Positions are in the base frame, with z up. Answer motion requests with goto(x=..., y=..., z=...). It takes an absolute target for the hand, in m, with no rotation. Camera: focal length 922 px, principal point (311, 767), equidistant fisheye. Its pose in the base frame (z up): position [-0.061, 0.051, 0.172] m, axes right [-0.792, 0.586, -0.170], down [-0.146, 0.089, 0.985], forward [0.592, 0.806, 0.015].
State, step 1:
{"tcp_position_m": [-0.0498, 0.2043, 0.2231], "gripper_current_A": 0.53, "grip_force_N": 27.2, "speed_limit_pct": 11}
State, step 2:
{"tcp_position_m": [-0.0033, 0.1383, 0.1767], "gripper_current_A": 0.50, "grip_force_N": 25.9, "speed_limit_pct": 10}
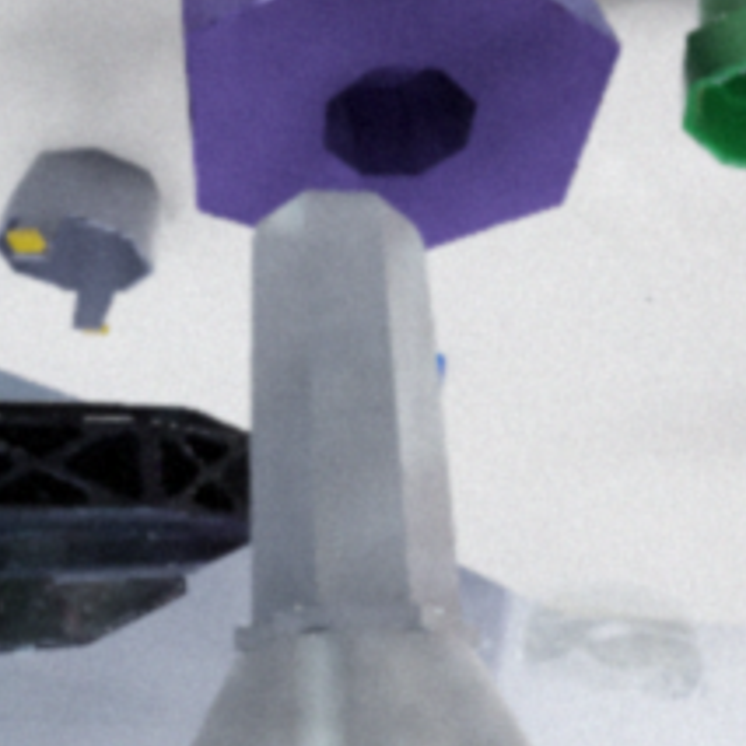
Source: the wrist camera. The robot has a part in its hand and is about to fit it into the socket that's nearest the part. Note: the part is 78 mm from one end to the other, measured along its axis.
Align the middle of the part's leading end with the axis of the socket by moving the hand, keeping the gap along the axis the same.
goto(x=-0.0126, y=0.1478, z=0.1733)

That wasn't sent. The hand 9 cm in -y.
goto(x=-0.0033, y=0.0483, z=0.1767)

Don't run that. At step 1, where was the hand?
[-0.0498, 0.2043, 0.2231]
